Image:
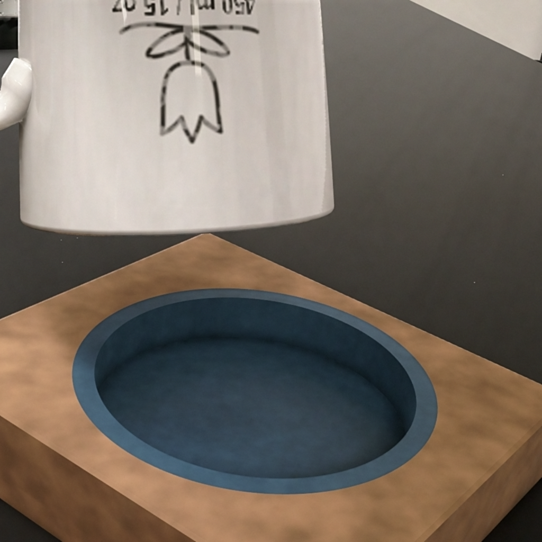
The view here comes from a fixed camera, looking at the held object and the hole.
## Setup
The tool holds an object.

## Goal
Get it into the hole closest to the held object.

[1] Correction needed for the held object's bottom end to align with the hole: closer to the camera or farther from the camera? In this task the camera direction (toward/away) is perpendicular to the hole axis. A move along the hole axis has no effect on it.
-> Closer
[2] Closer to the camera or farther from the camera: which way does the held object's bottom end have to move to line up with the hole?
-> Closer
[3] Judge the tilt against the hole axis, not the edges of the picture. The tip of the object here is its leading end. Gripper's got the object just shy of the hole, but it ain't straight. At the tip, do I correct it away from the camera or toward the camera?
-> Away
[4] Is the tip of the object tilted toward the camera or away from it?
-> toward
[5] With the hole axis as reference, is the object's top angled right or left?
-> Left
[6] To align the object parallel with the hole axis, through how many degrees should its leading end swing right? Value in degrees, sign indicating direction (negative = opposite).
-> -9
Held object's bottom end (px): [179, 215]
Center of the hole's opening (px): [257, 376]
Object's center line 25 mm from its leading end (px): [175, 123]
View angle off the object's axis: 83°
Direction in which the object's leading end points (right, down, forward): [0.03, 0.98, 0.17]
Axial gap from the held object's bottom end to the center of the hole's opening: 33.7 mm
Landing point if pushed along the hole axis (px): [169, 321]
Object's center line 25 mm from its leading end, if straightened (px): [187, 129]
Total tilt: 19°
